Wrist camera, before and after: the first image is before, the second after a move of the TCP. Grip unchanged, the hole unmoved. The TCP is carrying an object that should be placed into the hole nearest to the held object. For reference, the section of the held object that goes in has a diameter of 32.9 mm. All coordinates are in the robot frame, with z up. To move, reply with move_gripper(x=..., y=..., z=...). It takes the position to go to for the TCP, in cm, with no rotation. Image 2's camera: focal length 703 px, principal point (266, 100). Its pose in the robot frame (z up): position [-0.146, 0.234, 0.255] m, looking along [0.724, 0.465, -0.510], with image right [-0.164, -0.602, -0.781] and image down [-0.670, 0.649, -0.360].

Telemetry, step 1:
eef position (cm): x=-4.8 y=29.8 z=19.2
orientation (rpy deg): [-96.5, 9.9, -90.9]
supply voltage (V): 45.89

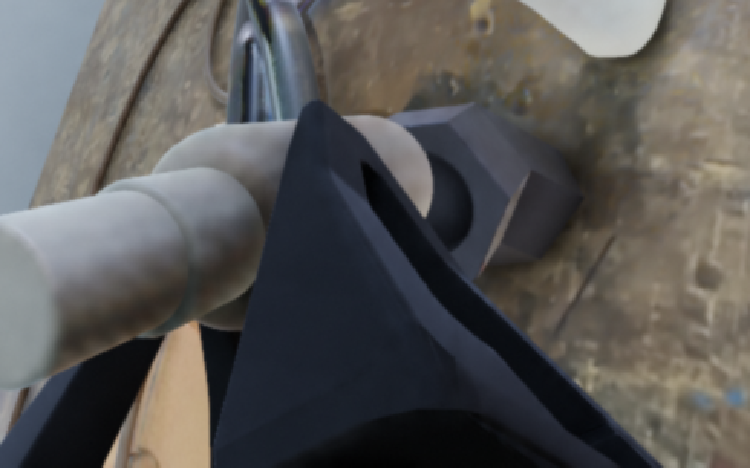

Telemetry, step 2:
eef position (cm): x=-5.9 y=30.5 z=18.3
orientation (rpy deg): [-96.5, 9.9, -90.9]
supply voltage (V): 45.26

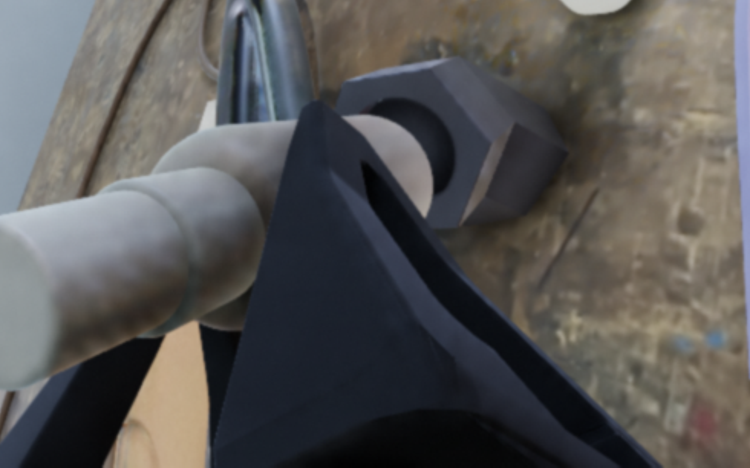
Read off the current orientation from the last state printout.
[-96.5, 9.9, -90.9]
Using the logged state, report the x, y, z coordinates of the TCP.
x=-5.9 y=30.5 z=18.3
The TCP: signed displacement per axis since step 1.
x=-1.1 y=0.7 z=-0.9
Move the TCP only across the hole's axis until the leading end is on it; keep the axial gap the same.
move_gripper(x=-5.7, y=31.1, z=18.5)
